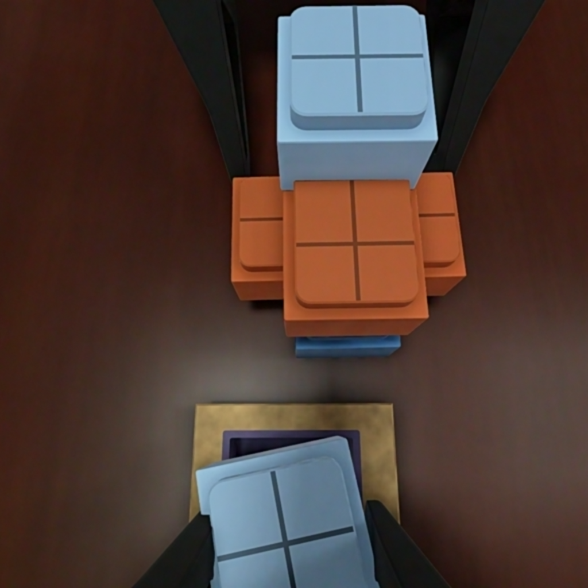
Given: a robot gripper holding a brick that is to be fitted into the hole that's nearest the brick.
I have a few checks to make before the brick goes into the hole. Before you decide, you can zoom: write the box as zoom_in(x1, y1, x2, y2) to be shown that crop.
zoom_in(140, 298, 430, 588)
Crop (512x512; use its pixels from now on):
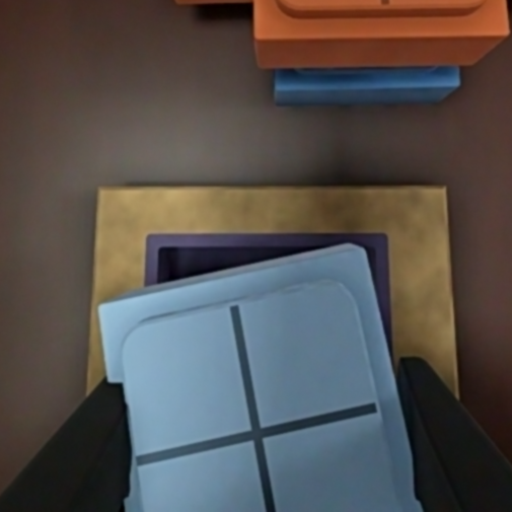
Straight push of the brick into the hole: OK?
No. Roll the brick 11 degrees clockwise, as seen from its rear end. Then slide it straight in.
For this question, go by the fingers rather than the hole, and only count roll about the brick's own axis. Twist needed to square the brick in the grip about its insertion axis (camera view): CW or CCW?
CW
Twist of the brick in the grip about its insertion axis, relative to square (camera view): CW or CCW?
CCW
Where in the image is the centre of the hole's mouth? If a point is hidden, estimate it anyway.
(266,364)
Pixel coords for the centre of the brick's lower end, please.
(263,388)
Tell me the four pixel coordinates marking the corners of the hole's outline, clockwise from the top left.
(158,246), (375,246), (384,491), (149,491)
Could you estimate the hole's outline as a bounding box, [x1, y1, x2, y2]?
[149, 246, 384, 491]
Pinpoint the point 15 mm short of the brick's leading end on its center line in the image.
(259,414)
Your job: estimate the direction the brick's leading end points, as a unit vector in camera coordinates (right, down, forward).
[0.02, 0.28, 0.96]
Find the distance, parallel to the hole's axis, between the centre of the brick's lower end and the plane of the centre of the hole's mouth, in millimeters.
Can't tell exactly from nearly end-on: roughly 14 to 29 mm. A side view would help.
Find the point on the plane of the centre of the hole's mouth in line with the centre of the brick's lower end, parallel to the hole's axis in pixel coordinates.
(265,365)
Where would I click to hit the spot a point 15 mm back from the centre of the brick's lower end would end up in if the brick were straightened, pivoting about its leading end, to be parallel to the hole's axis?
(260,414)
